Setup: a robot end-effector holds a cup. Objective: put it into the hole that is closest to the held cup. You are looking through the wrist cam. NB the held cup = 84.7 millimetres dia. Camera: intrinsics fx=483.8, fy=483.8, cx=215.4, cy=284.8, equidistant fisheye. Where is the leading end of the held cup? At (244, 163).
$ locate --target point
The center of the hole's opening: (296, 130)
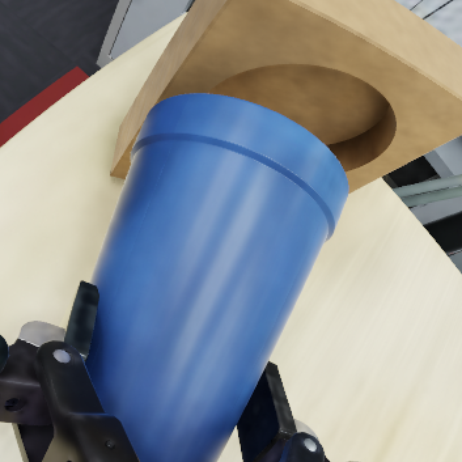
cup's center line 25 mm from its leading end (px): (221, 218)
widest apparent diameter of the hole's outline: 201 px
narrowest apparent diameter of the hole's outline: 113 px
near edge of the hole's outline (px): (303, 64)
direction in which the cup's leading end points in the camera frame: [0.36, -0.91, 0.22]
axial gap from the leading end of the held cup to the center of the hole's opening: 21.8 mm
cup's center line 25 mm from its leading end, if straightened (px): (240, 222)
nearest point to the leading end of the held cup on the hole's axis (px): (295, 174)
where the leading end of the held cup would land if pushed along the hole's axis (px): (247, 118)
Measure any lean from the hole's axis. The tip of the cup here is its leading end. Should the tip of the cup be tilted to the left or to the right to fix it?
The tip should be tilted to the left.
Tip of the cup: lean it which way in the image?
Left
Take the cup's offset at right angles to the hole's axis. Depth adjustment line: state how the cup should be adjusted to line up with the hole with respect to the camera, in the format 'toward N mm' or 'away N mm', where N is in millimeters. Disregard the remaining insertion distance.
away 6.9 mm
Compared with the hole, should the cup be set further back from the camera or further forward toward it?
Further back
